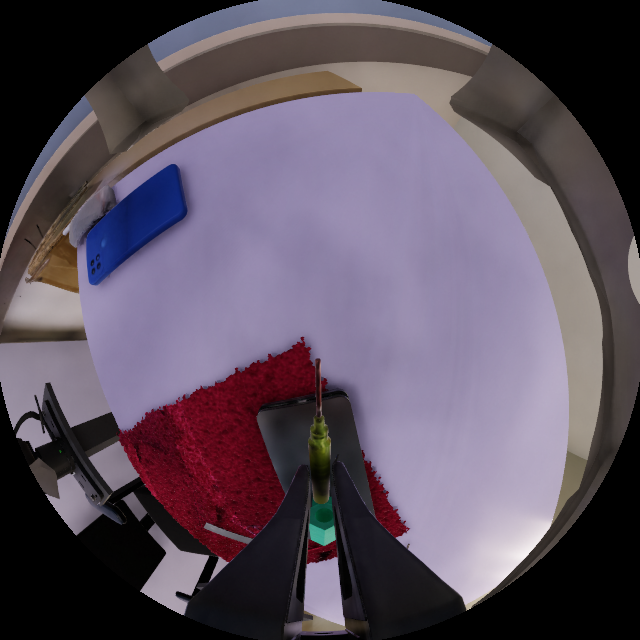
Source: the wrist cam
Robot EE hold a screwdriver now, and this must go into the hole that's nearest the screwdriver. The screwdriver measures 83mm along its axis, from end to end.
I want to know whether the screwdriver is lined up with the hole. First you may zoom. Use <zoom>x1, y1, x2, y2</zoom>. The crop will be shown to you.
<zoom>250, 430, 350, 530</zoom>
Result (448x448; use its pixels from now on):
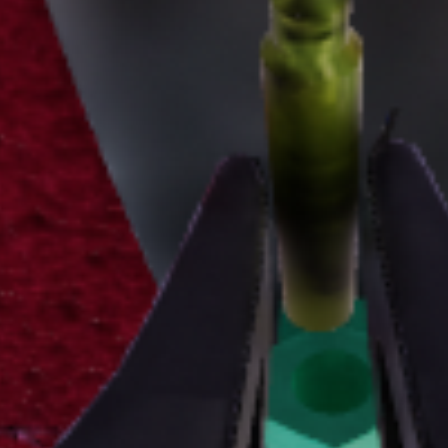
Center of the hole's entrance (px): x=332, y=382
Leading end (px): x=319, y=306
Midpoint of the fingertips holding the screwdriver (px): x=316, y=184
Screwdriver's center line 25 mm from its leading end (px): x=315, y=192
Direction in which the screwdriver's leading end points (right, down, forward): [0.02, 0.96, 0.27]
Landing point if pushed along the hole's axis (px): x=319, y=369
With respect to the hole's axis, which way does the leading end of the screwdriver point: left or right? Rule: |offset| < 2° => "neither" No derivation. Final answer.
neither
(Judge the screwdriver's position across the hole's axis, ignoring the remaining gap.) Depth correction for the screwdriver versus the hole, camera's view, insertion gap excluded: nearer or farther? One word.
nearer
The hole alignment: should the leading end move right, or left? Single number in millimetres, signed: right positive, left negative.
1.7
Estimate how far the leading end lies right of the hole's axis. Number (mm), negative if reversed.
-1.7
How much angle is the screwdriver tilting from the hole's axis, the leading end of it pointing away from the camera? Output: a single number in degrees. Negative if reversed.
-4
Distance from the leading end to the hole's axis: 2.7 mm
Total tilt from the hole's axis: 4°
